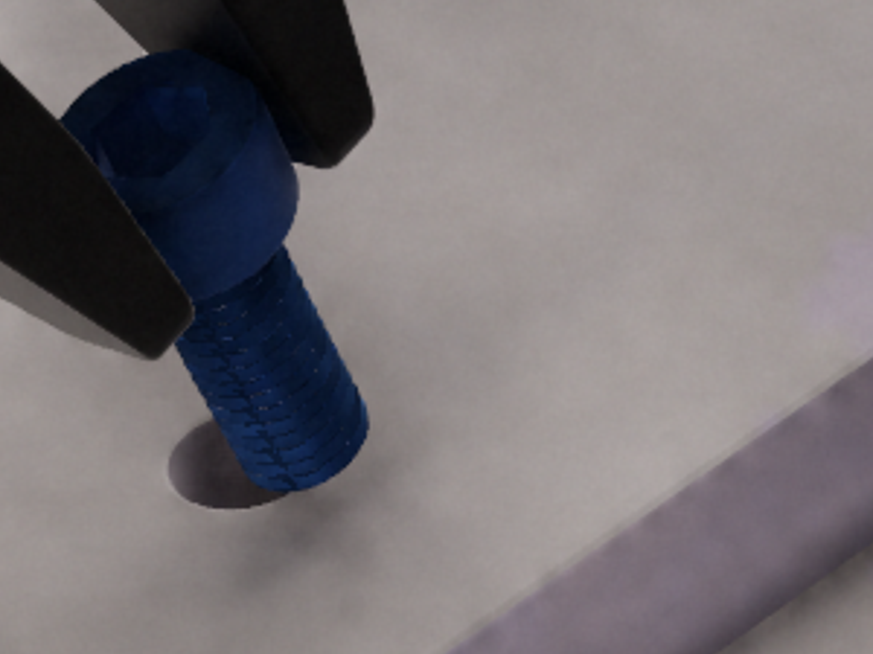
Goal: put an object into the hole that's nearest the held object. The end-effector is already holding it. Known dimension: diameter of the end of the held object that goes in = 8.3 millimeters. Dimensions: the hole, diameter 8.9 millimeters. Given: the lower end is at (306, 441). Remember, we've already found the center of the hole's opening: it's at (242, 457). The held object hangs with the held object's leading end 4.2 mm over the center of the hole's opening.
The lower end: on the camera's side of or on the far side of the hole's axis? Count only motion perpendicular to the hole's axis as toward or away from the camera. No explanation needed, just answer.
Camera's side
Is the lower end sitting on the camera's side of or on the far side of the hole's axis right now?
Camera's side
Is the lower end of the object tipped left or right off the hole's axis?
Right
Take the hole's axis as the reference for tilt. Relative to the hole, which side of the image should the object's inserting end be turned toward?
Left
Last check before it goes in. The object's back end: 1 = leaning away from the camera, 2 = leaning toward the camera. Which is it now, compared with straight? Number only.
2
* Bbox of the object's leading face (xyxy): [241, 388, 372, 495]
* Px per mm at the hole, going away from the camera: 10.3
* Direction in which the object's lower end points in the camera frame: [0.37, 0.64, 0.67]
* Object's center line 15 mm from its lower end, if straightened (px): (267, 243)
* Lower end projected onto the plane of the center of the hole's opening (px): (316, 495)
